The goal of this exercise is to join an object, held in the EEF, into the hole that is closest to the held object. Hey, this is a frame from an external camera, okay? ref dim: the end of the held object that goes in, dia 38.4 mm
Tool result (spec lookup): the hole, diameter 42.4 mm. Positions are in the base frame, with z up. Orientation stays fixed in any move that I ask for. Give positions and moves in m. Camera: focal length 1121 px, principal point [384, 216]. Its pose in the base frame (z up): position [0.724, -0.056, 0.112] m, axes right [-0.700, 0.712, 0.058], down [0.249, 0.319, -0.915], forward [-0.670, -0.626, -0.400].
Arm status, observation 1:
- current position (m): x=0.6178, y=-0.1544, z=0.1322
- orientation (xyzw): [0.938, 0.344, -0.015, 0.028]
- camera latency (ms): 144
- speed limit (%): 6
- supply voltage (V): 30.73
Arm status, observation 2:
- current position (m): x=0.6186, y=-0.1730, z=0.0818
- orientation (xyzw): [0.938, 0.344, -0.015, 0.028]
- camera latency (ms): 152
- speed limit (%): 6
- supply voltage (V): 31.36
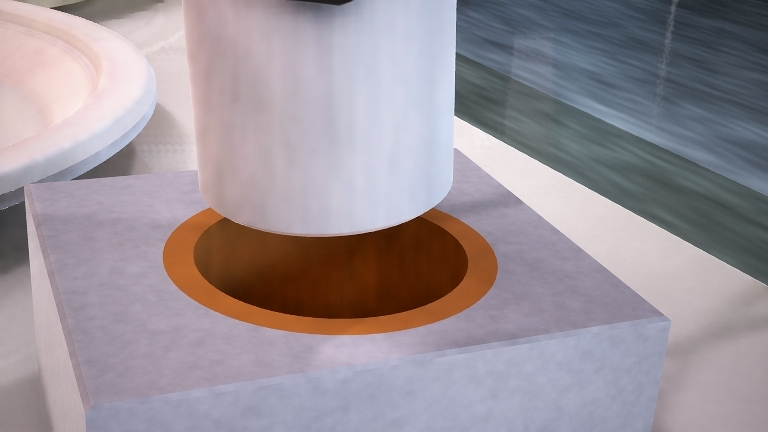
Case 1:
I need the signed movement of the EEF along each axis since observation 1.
x=0.0008, y=-0.0186, z=-0.0504
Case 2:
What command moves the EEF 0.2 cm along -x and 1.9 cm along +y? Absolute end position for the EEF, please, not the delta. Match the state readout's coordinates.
x=0.6166, y=-0.1540, z=0.0818
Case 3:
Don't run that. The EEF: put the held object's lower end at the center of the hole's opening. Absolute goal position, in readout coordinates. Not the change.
x=0.6186, y=-0.1713, z=0.0709
